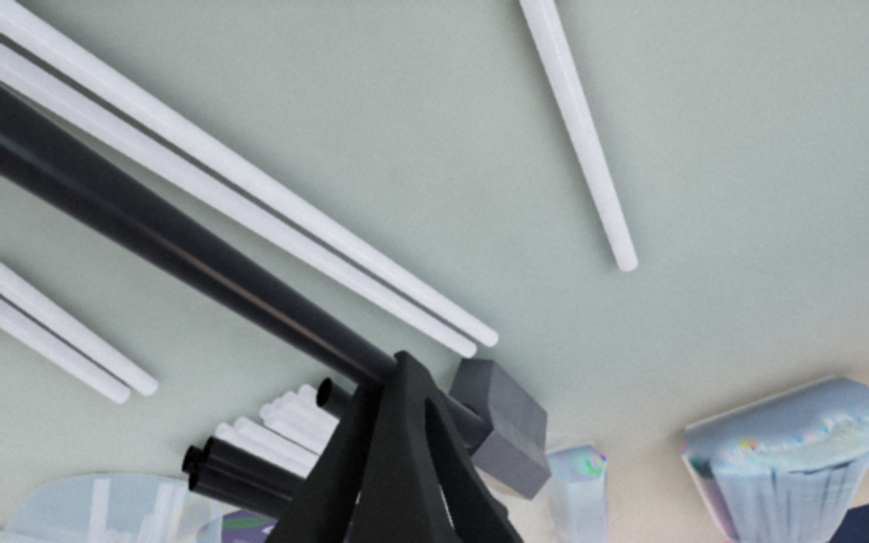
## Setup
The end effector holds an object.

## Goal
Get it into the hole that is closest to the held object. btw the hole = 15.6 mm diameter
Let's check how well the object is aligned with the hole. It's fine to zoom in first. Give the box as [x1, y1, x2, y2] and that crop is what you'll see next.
[420, 350, 560, 490]
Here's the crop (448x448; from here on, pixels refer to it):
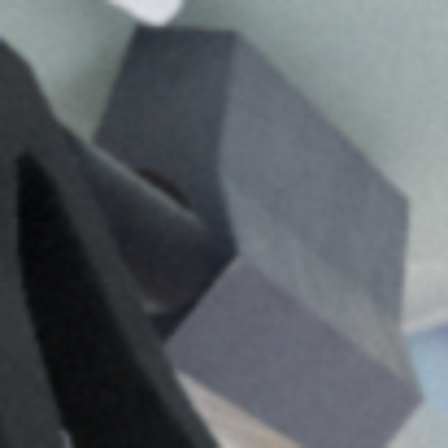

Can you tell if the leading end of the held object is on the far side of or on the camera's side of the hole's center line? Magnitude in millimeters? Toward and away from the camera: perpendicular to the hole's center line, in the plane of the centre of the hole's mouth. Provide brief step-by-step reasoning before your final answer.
Leading end at [165, 259], hole at [129, 237]
Gap along the axis ≈ 1.2 mm
Pushed straight in, it lands at [169, 263]
Its miss has a component of 47.5 px towards the camera
Scale that way ≈ 7.73 px/mm
Offset = 47.5 / 7.73 = 6.1 mm
Final answer: 6.1 mm to the camera's side

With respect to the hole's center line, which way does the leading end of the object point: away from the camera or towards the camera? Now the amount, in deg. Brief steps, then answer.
If it were straight, the object would be seen about 32° from end-on
It's seen about 32° from end-on
Its rear end leans 32 - 32 = 0°
Final answer: 0°
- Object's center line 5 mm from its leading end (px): [143, 245]
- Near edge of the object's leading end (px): [202, 286]
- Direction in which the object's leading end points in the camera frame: [0.51, 0.51, 0.69]
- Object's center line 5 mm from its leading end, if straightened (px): [144, 244]
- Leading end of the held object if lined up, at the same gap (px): [124, 234]
